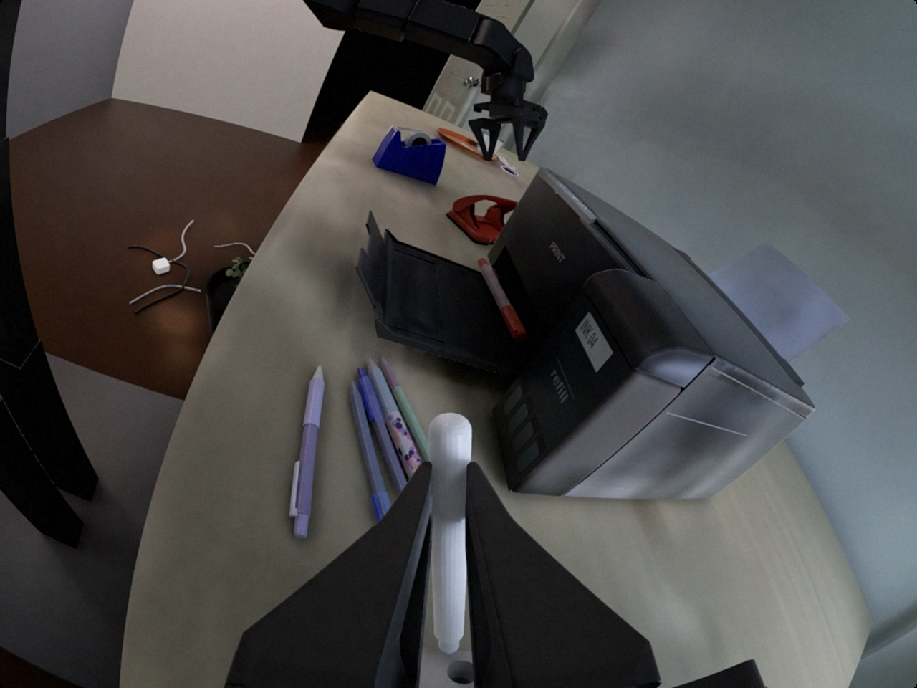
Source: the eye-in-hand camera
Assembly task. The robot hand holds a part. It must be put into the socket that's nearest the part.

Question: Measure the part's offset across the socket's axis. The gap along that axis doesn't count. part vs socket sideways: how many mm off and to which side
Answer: 7.3 mm, left
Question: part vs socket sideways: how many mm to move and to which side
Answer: 7.3 mm, right
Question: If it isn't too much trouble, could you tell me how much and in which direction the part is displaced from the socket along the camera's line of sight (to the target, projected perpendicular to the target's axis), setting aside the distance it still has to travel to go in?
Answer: 8.7 mm away from the camera
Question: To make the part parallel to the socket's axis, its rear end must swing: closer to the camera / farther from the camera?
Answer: Farther
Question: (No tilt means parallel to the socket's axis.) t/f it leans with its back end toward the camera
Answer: true
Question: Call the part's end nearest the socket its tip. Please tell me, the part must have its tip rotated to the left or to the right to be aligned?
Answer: To the left.
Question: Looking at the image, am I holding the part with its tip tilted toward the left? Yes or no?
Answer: No
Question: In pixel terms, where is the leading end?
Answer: (448,652)
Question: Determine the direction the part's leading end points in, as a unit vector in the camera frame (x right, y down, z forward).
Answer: [-0.02, 0.97, 0.25]
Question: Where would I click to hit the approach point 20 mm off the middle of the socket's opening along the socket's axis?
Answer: (468,646)
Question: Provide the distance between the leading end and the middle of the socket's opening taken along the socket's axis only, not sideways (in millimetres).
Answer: 1.4 mm
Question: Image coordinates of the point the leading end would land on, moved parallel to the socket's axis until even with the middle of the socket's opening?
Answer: (448,654)
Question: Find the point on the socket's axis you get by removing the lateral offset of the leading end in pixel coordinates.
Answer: (463,670)
